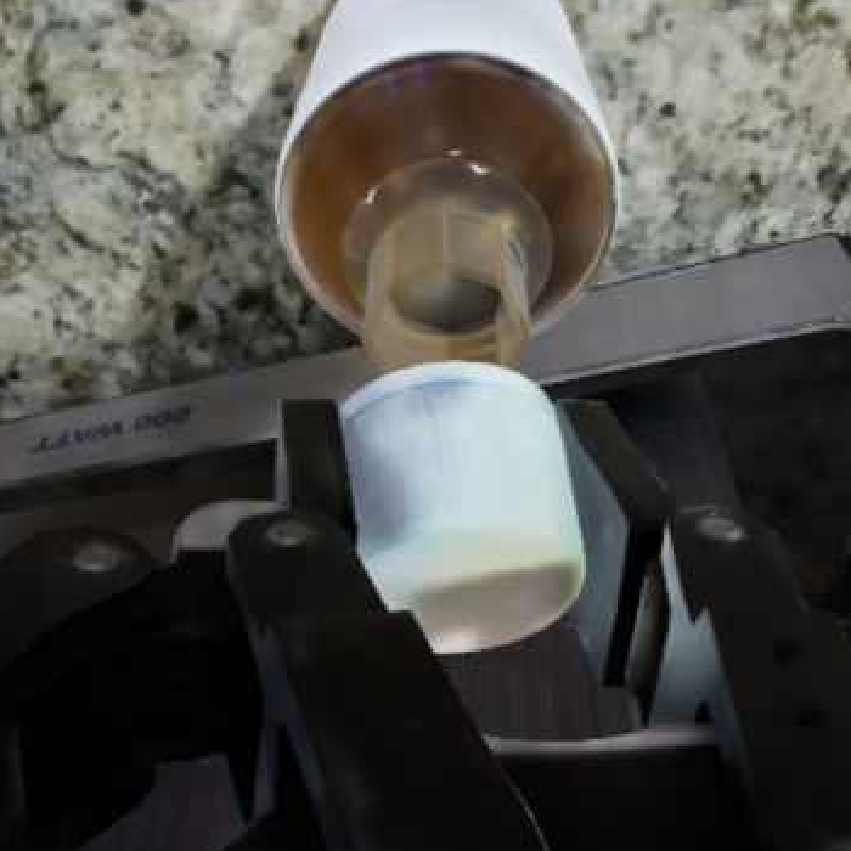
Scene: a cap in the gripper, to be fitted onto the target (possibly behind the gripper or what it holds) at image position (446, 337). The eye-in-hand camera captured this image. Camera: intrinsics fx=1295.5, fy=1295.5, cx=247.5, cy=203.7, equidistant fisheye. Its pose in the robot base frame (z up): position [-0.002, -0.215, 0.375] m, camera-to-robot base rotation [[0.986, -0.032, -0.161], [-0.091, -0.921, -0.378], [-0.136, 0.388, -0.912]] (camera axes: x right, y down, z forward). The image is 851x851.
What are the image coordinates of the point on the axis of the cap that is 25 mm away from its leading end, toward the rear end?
[459, 603]

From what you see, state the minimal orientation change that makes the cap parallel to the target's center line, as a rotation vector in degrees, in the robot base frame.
[-19, -5, 0]

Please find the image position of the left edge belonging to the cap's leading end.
[324, 446]

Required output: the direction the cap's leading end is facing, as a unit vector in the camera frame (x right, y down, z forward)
[0.01, -0.66, 0.75]

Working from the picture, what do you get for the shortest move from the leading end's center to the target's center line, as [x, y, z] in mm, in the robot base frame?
[0.4, -0.3, 0.0]

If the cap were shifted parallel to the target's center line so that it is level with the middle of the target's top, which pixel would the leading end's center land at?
[443, 335]

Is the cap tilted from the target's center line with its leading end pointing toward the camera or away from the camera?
Toward

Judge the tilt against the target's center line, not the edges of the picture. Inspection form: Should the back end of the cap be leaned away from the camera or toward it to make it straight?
The back end should be leaned 19° toward the camera.

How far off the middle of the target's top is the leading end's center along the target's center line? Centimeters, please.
2.79 cm

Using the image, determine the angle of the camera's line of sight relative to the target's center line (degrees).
29°

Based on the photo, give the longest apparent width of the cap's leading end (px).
232 px

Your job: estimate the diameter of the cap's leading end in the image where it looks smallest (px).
144 px

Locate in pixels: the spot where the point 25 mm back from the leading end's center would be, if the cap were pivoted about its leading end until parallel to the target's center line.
[440, 557]

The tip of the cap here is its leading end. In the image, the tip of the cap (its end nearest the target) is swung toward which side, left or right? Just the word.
left

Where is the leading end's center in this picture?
[442, 438]

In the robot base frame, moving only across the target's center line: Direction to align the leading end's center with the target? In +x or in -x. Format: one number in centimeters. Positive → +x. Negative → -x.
0.04
